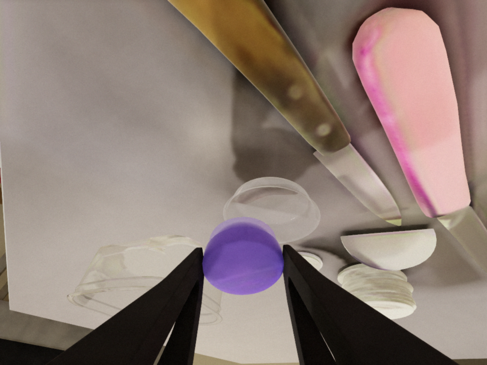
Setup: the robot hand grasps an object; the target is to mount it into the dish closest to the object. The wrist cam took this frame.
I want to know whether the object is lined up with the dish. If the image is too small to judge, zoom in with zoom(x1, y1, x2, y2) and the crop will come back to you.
zoom(130, 95, 400, 365)
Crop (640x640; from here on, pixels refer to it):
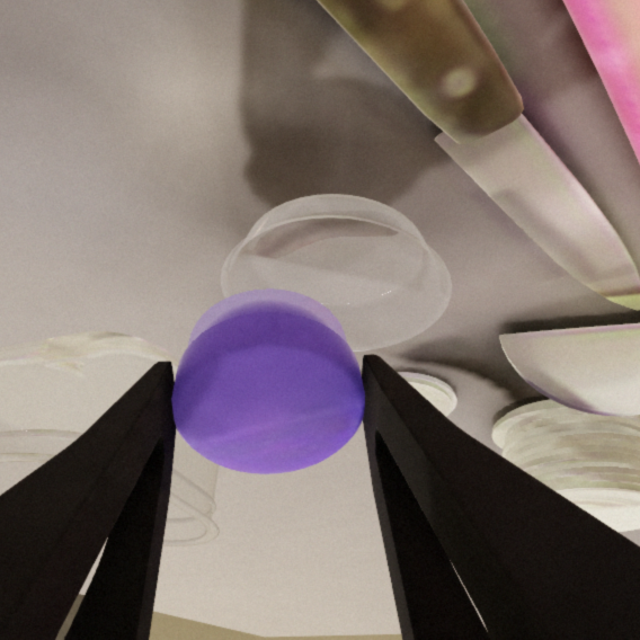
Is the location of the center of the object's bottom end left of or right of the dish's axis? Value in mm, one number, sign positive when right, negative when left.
-15
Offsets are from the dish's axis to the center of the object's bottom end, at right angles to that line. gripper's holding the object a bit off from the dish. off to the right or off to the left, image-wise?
to the left
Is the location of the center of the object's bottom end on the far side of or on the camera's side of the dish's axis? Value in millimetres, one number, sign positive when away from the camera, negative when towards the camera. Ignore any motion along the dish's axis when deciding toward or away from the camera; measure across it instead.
-2
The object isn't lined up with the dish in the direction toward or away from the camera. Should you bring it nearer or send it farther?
Farther
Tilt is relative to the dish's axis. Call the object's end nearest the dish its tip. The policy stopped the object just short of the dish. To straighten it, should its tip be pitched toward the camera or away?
Its tip should be pitched toward the camera.
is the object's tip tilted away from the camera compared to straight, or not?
yes
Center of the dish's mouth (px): [332, 292]
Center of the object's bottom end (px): [267, 351]
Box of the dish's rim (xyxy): [227, 219, 443, 348]
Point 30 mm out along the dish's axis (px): [329, 401]
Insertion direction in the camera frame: [0.11, -0.71, 0.70]
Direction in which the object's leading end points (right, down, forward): [-0.02, -0.47, 0.88]
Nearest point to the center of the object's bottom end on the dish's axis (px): [330, 362]
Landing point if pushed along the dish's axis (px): [275, 282]
